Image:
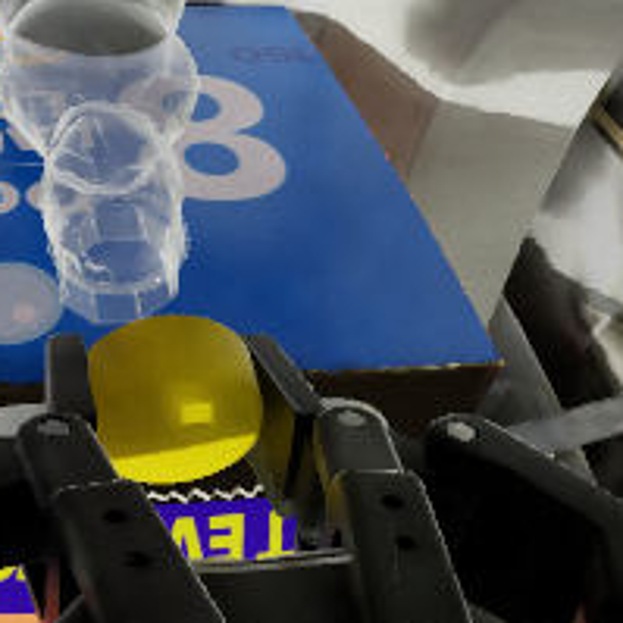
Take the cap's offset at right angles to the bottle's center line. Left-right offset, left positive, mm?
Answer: -7 mm

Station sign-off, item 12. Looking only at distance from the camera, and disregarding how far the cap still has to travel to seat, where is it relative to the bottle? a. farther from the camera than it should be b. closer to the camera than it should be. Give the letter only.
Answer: b
